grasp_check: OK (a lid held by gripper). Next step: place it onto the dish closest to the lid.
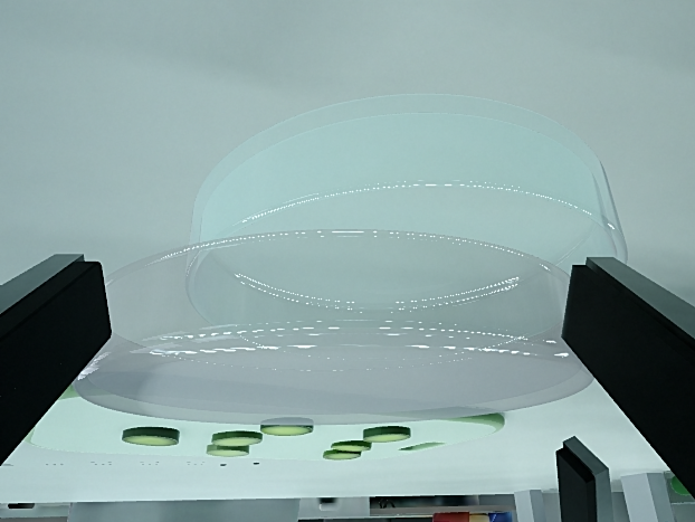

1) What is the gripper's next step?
Tilt the lid's rear end 4.5° towards the camera, pivoting on its leading end. Shift the lid 15.1 mm right. Then push it straight on.
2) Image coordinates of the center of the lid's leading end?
[338, 326]
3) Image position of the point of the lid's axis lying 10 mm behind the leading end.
[338, 369]
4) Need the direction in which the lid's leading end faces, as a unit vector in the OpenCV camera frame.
[-0.03, -0.93, 0.37]
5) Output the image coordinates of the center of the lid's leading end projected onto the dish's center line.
[403, 324]
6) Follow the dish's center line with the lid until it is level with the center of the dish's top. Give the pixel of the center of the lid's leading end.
[337, 304]
